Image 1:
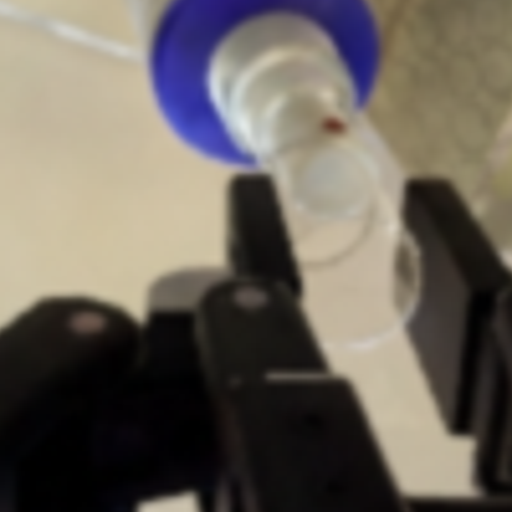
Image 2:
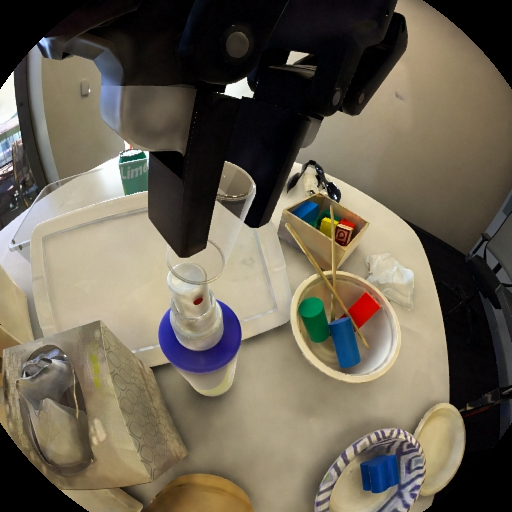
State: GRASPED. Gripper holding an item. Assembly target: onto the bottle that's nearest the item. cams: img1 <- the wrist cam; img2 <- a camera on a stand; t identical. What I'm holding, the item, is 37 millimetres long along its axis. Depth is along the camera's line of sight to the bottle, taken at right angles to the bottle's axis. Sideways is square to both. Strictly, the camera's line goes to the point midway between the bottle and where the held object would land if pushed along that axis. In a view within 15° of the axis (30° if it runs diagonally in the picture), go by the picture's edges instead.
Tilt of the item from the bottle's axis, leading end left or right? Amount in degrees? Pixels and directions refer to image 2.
left, 12.1°

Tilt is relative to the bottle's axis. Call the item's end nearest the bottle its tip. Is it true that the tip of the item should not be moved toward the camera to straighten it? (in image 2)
No

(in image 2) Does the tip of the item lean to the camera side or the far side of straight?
It leans to the far side, by 7.9°.

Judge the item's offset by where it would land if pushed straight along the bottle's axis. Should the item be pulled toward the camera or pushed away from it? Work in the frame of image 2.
pulled

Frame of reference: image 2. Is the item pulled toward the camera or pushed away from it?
pushed

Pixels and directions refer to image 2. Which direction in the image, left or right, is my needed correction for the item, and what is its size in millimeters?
Left, 4.6 mm

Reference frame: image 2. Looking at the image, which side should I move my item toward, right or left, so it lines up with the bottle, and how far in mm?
Left, 4.6 mm
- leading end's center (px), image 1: (310, 204)
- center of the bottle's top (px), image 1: (336, 182)
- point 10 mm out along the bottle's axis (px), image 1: (352, 211)
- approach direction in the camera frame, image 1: [-0.13, -0.46, 0.88]
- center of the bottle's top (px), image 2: (186, 276)
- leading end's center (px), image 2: (195, 258)
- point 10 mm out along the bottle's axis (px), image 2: (183, 258)
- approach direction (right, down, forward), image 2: [-0.13, 0.69, 0.71]
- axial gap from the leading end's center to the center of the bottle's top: 5.0 mm
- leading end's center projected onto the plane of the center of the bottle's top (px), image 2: (196, 267)
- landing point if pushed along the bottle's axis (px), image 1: (302, 190)

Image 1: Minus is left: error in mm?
-5.8 mm

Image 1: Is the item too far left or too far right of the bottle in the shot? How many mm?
Left, 5.8 mm

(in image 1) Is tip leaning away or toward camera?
away

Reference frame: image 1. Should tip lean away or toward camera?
toward
